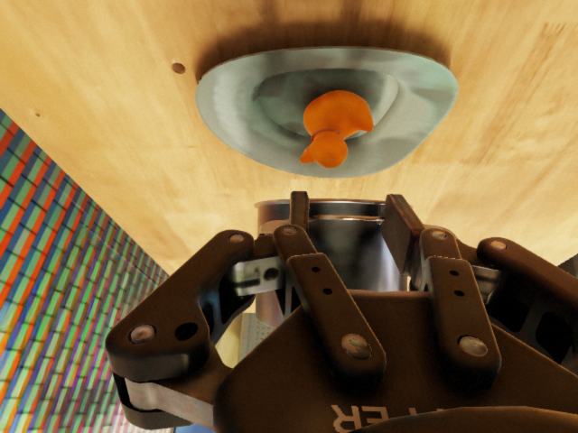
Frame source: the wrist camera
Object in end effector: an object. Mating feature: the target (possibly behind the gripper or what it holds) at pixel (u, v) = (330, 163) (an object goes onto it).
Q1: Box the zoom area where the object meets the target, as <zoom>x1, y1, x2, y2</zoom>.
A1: <zoom>190, 80, 430, 320</zoom>
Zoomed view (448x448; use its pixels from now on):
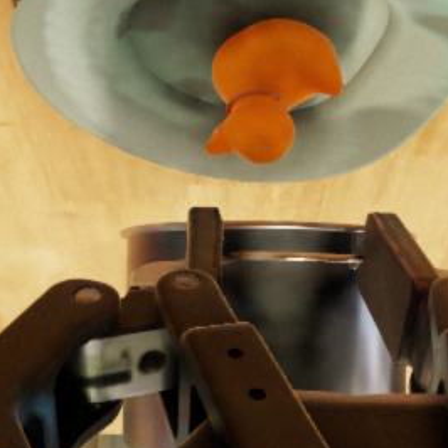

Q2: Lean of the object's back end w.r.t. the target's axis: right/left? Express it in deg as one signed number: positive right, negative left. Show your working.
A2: Leading end at [264, 234]
30 mm back along its center line: [262, 325]
If it were straight, that would be at [266, 317]
The difference has a component of 3.5 px left
At about 3.14 px/mm, that's 3.5 / 3.14 = 1.1 mm
Its back end leans asin(1.1 / 30) = 2° that way, so its leading end points right
Answer: -2

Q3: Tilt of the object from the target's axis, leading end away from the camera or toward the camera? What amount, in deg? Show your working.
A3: If it were straight, the object would be seen about 59° from end-on
It's seen about 85° from end-on
Its back end leans 85 - 59 = 26° away from the camera, so its leading end points toward the camera
Answer: Toward, 26 degrees

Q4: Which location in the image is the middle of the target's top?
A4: [262, 155]

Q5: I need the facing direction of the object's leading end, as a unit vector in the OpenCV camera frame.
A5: [0.02, -1.00, 0.05]

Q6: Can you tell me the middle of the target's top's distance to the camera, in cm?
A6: 24.1 cm

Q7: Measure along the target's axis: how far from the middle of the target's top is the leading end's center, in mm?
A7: 32.5 mm

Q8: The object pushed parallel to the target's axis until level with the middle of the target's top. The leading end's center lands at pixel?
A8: [262, 156]
